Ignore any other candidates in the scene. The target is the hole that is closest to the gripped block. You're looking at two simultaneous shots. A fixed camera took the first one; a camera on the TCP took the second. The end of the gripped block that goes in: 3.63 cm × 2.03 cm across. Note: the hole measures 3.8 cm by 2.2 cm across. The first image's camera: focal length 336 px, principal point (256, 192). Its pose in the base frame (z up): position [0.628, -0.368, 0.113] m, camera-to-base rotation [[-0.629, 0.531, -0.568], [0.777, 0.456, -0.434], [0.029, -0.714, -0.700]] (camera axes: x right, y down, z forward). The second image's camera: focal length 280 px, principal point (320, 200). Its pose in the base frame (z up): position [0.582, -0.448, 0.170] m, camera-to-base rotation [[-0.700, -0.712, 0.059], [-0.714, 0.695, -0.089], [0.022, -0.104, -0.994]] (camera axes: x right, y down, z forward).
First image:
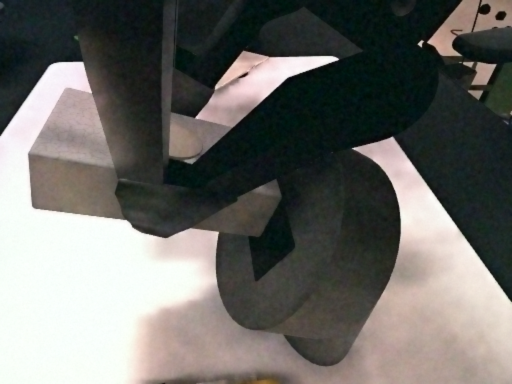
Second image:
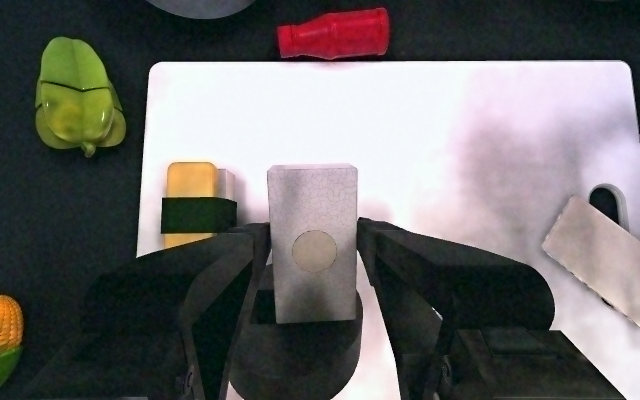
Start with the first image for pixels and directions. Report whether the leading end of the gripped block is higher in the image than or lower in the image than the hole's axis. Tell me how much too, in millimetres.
Higher, 12.4 mm
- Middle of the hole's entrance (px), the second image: (290, 304)
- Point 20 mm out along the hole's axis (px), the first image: (216, 203)
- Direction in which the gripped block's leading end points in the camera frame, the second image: [0.02, 0.97, 0.23]
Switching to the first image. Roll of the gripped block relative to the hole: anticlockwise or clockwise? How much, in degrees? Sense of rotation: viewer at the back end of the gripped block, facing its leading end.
Anticlockwise, 2 deg
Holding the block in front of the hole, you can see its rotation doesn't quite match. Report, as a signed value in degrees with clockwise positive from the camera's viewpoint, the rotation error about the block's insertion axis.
-2 degrees
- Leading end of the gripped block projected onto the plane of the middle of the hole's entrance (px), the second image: (315, 313)
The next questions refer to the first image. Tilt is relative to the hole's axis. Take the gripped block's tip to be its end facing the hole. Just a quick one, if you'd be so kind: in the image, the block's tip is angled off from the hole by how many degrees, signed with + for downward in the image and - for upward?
-10°
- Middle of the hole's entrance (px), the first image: (265, 220)
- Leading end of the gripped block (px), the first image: (262, 183)
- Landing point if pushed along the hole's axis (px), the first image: (268, 185)
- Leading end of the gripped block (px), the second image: (315, 309)
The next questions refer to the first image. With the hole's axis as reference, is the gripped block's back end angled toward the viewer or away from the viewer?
Away
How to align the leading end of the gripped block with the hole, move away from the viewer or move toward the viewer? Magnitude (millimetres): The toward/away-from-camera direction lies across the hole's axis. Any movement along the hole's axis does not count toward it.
Toward, 6.3 mm
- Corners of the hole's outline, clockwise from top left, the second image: (257, 290), (327, 288), (329, 322), (248, 324)
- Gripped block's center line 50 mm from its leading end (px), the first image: (118, 156)
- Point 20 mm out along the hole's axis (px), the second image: (288, 274)
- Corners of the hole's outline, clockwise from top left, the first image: (274, 165), (295, 247), (255, 283), (242, 201)
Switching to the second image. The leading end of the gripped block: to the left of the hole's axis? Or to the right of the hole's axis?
Right
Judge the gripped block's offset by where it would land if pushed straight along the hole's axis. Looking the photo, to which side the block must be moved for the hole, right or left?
Left
